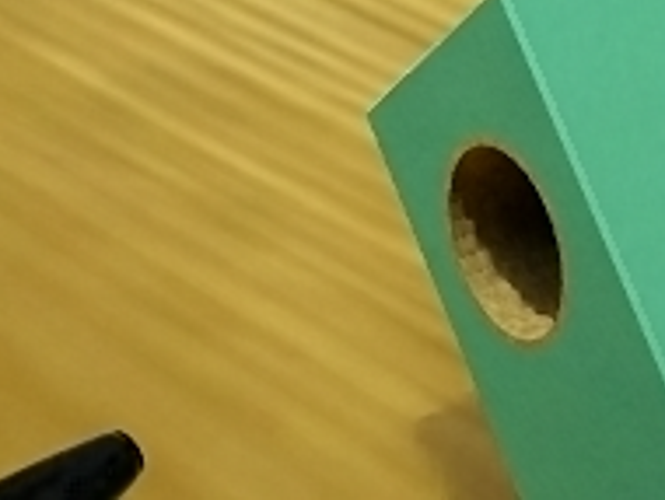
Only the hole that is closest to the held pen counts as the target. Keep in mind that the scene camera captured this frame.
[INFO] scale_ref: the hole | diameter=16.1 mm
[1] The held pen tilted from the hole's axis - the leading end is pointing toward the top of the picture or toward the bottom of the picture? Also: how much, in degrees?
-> 14° up
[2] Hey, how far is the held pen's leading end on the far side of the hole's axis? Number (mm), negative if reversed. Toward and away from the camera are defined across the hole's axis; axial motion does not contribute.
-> -0.7
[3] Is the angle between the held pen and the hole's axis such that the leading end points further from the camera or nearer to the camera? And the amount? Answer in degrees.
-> 7° further
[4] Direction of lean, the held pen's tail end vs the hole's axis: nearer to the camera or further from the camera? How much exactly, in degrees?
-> 7° nearer
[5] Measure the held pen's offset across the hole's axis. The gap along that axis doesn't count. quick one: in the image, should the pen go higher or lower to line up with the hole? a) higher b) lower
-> a
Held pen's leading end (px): (133, 447)
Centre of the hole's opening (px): (503, 242)
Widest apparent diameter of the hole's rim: 201 px
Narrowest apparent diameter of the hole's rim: 100 px
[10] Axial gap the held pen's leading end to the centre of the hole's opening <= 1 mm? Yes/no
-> No
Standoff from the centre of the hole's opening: 33.0 mm
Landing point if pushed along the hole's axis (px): (526, 297)
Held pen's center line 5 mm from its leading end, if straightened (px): (63, 474)
